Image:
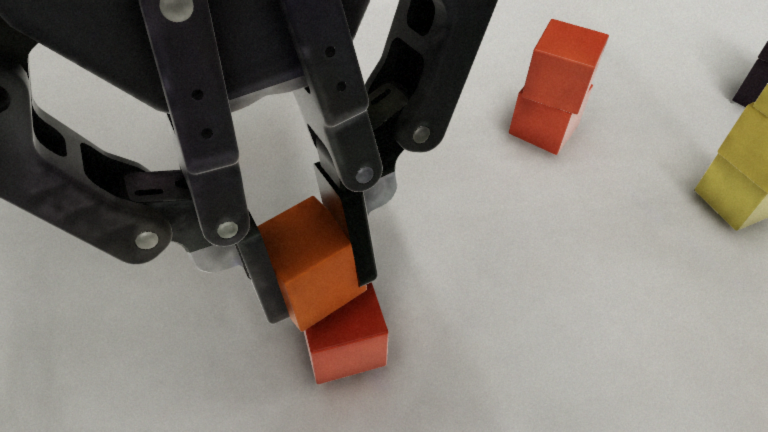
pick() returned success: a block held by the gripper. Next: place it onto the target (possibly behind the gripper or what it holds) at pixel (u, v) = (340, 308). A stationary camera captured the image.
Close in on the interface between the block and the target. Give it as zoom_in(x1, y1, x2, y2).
zoom_in(200, 150, 440, 390)
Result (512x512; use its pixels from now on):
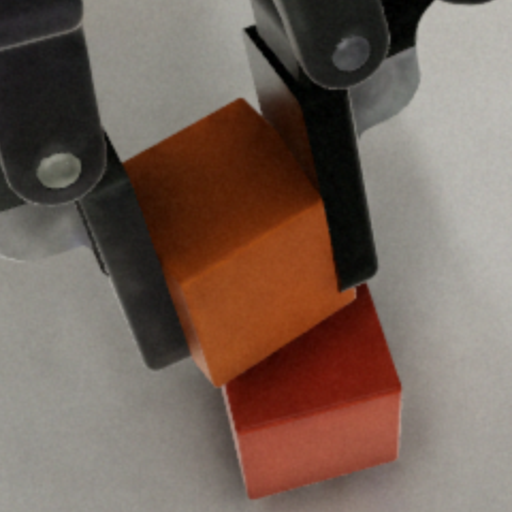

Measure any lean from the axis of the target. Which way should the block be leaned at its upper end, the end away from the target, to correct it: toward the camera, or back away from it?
Toward the camera

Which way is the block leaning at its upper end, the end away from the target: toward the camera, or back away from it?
Back away from it

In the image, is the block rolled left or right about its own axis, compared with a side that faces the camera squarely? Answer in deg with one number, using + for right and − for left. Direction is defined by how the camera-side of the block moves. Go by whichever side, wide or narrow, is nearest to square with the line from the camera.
+21

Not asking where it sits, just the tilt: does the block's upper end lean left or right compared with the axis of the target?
Left

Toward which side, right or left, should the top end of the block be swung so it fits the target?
right

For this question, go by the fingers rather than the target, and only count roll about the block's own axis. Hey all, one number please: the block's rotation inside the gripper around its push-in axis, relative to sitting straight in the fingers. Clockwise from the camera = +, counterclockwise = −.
-11°

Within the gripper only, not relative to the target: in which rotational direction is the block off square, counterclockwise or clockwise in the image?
Counterclockwise

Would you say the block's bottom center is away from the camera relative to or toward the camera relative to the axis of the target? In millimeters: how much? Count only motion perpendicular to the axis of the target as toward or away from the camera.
7.5 mm away

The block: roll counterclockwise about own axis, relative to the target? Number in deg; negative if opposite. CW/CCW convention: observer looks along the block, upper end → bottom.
+21

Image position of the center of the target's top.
(300,338)

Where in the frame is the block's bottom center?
(243,292)

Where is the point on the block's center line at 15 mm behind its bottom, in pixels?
(227,230)

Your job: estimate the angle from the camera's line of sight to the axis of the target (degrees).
29

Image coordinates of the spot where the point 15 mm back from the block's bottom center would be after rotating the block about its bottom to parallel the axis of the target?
(236,238)

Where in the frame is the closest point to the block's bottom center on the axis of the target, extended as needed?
(299,327)

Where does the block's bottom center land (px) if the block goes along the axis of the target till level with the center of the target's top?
(245,303)
